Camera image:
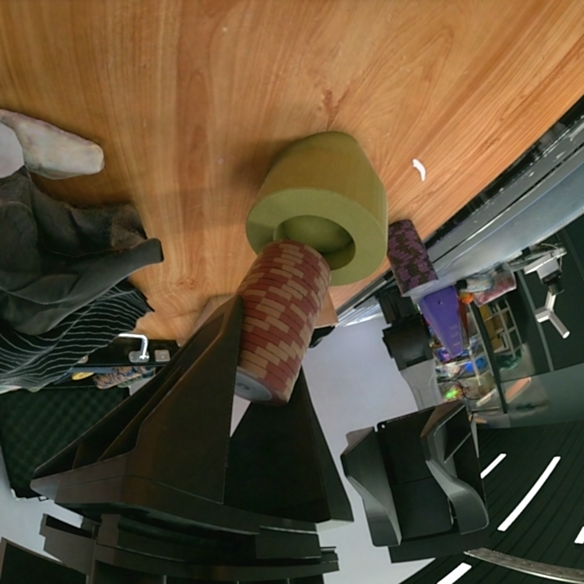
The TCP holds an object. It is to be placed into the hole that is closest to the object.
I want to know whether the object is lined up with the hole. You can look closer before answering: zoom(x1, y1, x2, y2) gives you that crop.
zoom(100, 130, 430, 460)
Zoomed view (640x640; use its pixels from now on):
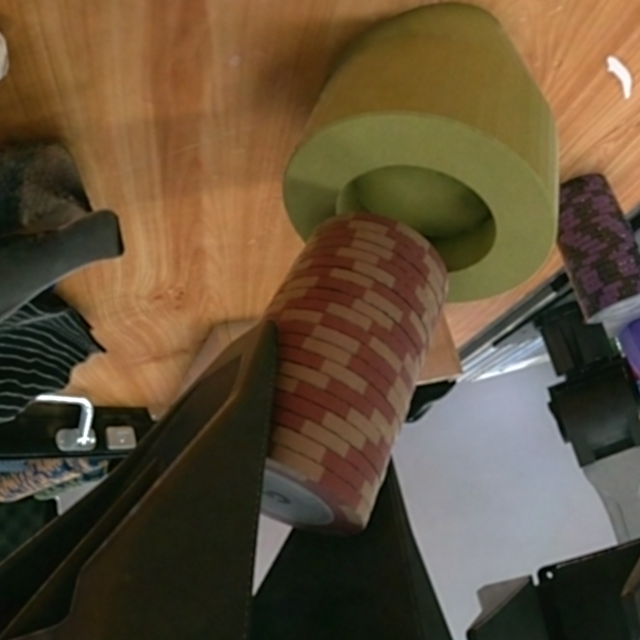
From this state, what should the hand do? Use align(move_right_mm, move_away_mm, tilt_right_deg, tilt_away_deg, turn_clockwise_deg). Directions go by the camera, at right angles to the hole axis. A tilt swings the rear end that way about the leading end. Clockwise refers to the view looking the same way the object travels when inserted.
align(6.7, -13.9, 7, 8, 0)
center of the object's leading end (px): (376, 270)
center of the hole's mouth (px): (415, 225)
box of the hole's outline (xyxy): [336, 164, 496, 274]
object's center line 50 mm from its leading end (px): (302, 429)
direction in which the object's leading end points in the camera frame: [0.32, -0.73, 0.61]
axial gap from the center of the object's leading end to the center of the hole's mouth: 7.0 mm
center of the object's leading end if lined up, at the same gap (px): (409, 246)
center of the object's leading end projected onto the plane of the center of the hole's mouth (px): (381, 250)
